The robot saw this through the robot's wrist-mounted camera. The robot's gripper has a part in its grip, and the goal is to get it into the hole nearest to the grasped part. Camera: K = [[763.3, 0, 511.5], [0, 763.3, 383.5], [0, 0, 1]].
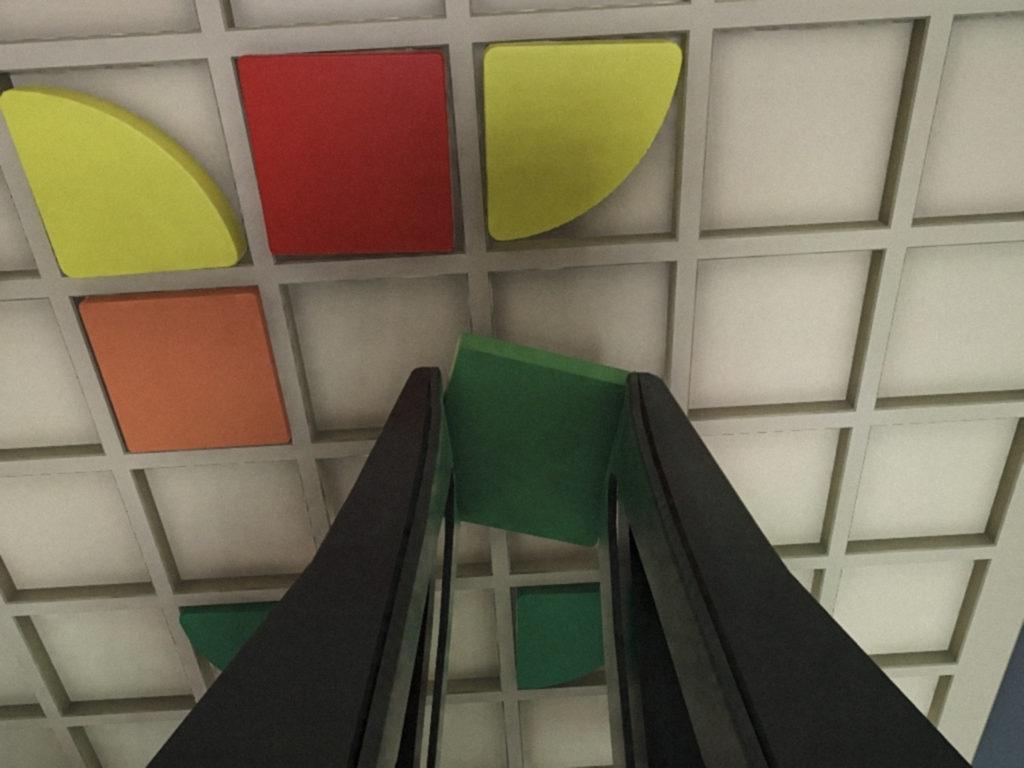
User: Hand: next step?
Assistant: Turn the part 18° anticlockwise, as seen from its tail end. Shift the part 9 mm to the right and 3 mm nearer to the camera. Then guide it straight in.

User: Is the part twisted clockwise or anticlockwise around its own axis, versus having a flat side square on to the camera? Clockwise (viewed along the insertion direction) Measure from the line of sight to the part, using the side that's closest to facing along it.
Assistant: Clockwise

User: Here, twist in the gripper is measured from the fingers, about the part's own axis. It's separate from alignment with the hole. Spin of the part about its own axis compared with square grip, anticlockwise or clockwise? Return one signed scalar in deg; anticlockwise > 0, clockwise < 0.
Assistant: -14

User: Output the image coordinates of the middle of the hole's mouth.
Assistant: [583, 351]

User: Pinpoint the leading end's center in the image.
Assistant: [530, 435]

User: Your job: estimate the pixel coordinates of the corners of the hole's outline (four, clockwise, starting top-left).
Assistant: [488, 272], [676, 261], [667, 421], [500, 431]

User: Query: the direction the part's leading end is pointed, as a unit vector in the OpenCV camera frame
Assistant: [-0.02, -0.46, 0.89]

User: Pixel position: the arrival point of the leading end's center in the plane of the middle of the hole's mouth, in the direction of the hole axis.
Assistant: [525, 377]
